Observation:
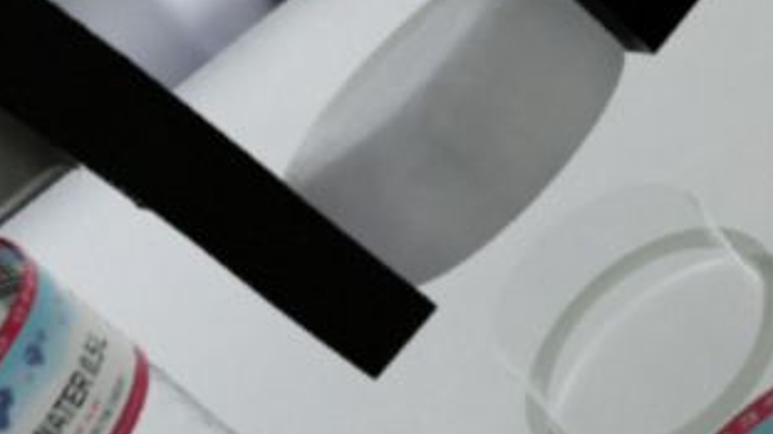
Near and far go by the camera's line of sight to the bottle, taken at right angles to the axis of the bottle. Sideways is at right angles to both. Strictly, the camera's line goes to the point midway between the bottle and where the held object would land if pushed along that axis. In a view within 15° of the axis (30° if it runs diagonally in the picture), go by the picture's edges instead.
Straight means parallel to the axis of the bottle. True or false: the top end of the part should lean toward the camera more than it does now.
True

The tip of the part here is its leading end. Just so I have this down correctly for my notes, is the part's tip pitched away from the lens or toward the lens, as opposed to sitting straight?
Toward

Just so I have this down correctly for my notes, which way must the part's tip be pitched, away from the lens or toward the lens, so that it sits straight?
Away

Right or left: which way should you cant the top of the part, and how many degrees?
Right, 8 degrees
